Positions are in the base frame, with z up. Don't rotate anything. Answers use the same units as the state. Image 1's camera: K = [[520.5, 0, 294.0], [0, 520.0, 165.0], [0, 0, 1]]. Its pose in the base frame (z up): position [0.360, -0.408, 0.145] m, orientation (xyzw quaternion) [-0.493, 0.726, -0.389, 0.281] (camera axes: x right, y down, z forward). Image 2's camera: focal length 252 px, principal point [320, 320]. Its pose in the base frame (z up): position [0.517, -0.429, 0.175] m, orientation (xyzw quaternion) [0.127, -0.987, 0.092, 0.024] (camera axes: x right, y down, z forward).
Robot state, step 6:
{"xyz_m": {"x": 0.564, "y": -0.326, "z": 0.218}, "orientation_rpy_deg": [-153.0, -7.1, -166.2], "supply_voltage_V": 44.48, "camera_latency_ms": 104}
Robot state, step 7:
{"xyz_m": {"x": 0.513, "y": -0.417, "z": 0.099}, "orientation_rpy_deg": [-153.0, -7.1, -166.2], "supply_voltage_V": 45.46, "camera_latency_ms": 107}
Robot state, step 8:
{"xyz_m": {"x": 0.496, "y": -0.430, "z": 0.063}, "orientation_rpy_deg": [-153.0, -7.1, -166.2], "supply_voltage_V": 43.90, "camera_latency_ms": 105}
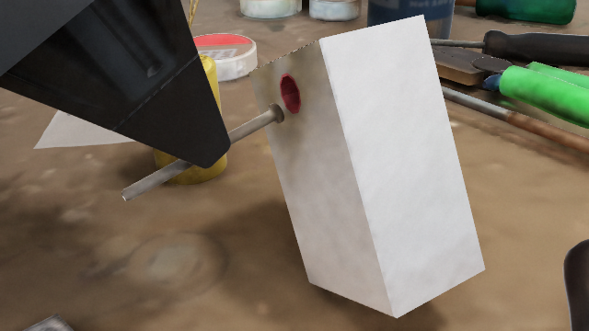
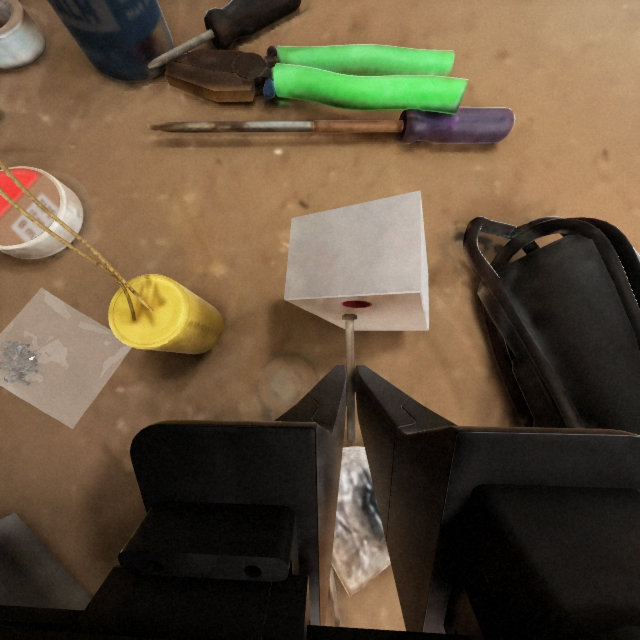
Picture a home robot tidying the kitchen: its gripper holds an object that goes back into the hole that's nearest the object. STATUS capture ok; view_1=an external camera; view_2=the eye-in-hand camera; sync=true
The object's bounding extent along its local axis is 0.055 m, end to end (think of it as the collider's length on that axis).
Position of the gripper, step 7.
{"x": 0.513, "y": -0.417, "z": 0.099}
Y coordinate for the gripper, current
-0.430
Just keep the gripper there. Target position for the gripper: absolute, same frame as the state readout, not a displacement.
{"x": 0.496, "y": -0.430, "z": 0.063}
